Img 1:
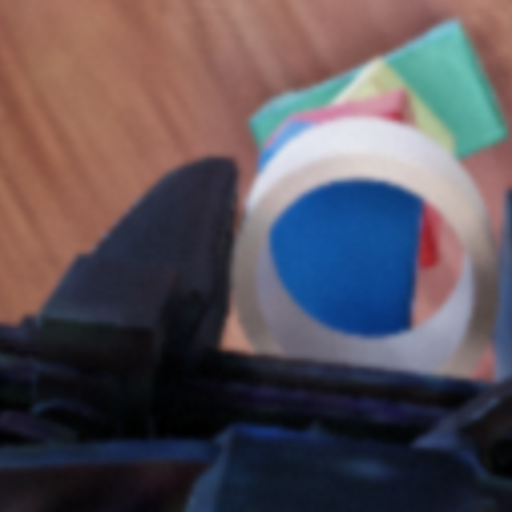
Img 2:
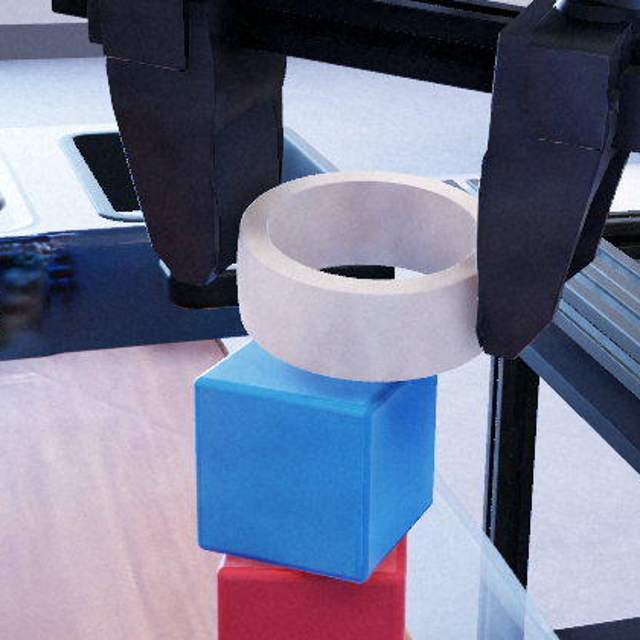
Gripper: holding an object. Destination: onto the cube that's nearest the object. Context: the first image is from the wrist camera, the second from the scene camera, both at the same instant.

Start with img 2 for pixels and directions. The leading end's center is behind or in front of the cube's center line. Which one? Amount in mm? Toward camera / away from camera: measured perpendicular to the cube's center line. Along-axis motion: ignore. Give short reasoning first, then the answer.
Img 2: leading end at (369, 313), cube at (319, 359)
Img 1: leading end at (367, 239), cube at (332, 253)
Let g be the gap along the axis, d the offset away from img 2's camera, and s the offset to the right in img 2
s ≈ 7.6 mm
In img 2 it looks 7.0 mm out along the axis: 0.93 g + 0.36 d - 0.01 s = 7.0
In img 1 it looks -4.2 mm out along the axis: 0.32 g - 0.74 d - 0.6 s = -4.2
Solving: g = 6.7 mm, d = 2.4 mm
So: 2.4 mm behind
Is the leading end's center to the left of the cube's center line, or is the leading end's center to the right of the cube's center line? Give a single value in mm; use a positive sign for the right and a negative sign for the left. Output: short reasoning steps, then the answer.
Leading end at (369, 313), cube at (319, 359)
Gap along the axis ≈ 6.7 mm
Pushed straight on, it lands at (369, 354)
Its miss has a component of 49.2 px to the right
Scale that way ≈ 6.44 px/mm
Offset = 49.2 / 6.44 = 7.6 mm
So: 7.6
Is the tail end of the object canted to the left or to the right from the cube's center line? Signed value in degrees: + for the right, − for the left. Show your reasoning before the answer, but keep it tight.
Leading end at (369, 313)
10 mm back along its center line: (372, 256)
If it were straight, that would be at (371, 252)
The difference has a component of 0.9 px to the right
At about 6.58 px/mm, that's 0.9 / 6.58 = 0.1 mm
Its tail end leans asin(0.1 / 10) = 1° that way, so its leading end points to the left
So: 1
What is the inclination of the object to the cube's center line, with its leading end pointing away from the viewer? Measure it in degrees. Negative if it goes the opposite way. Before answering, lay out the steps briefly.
If it were straight, the object would be seen about 71° from end-on
It's seen about 61° from end-on
Its tail end leans 71 - 61 = 10° toward the viewer, so its leading end points away from the viewer
So: 10
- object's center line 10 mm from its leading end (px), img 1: (365, 269)
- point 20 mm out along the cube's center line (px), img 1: (315, 296)
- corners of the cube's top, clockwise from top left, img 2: (189, 377), (278, 315), (441, 342), (367, 408)
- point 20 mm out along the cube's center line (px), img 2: (321, 234)
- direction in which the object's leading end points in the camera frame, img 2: [-0.05, 0.86, 0.51]
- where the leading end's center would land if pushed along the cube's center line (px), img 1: (370, 227)
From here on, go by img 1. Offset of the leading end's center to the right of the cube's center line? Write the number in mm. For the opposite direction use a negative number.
4.7
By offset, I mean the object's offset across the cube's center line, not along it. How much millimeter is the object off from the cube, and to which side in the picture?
4.7 mm to the right
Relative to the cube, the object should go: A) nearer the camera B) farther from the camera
B
